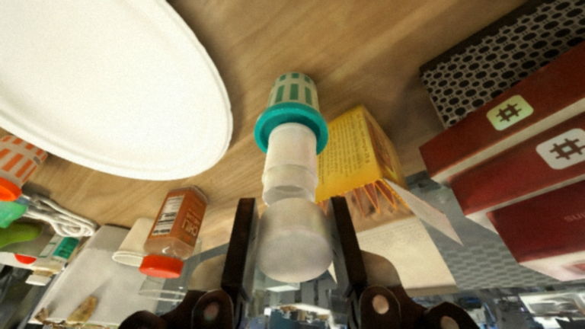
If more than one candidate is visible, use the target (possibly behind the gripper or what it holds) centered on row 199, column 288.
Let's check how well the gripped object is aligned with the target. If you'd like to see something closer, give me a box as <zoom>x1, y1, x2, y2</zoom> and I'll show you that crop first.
<zoom>210, 130, 380, 300</zoom>
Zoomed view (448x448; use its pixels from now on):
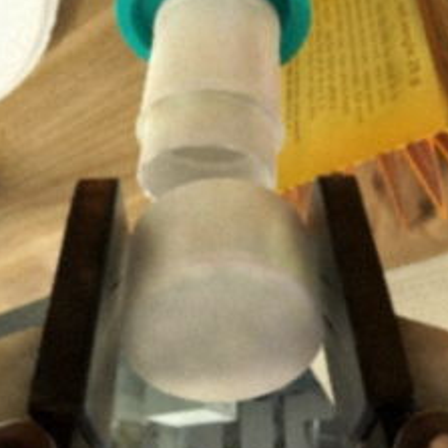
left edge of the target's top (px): x=136, y=180
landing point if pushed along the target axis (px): x=222, y=167
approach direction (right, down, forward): [0.03, -0.77, 0.64]
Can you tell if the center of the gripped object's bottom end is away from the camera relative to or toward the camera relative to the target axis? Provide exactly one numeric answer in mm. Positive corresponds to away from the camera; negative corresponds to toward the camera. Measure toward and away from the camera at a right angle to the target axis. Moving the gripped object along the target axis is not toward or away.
-7
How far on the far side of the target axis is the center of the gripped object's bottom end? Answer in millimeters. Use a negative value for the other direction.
-7
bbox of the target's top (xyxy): [137, 144, 277, 217]
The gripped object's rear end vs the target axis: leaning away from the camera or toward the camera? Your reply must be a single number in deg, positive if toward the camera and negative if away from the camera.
21
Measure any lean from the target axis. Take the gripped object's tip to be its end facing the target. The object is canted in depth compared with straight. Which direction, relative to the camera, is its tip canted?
Away from the camera
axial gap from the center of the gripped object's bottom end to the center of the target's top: 17 mm
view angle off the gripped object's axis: 45°
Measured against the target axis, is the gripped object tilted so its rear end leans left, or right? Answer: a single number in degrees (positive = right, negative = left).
3
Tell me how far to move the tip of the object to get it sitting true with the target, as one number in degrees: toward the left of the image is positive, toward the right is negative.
-3°
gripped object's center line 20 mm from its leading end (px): x=223, y=343
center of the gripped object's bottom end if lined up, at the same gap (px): x=203, y=263
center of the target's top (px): x=207, y=184
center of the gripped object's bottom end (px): x=219, y=248
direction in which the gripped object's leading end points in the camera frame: [-0.02, -0.50, 0.87]
